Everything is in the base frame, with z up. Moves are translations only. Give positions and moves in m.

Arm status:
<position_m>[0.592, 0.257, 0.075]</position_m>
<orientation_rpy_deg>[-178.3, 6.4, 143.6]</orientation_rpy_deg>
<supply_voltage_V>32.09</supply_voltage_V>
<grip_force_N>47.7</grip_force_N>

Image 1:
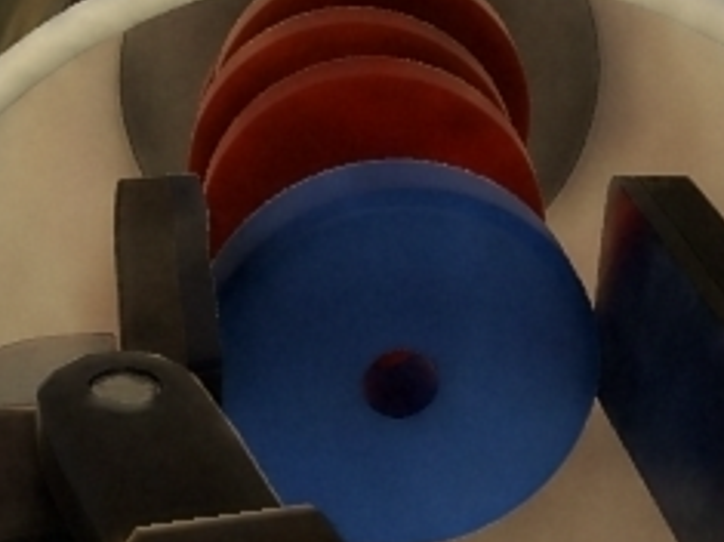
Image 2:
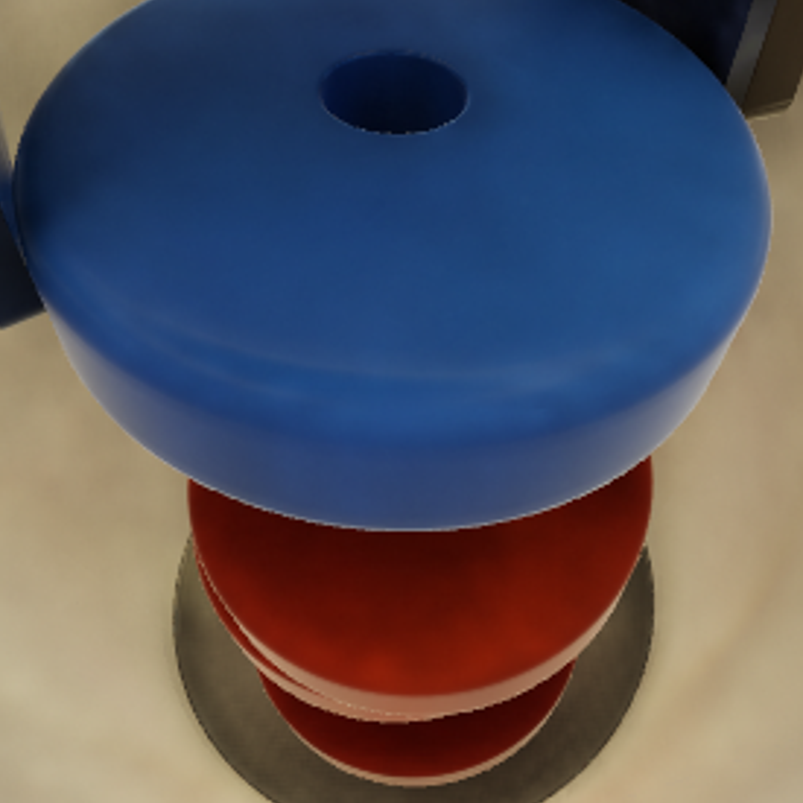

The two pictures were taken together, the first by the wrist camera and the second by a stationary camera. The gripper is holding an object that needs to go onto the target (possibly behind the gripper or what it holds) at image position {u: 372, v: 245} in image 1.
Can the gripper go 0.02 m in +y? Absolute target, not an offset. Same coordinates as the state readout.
[0.592, 0.277, 0.075]
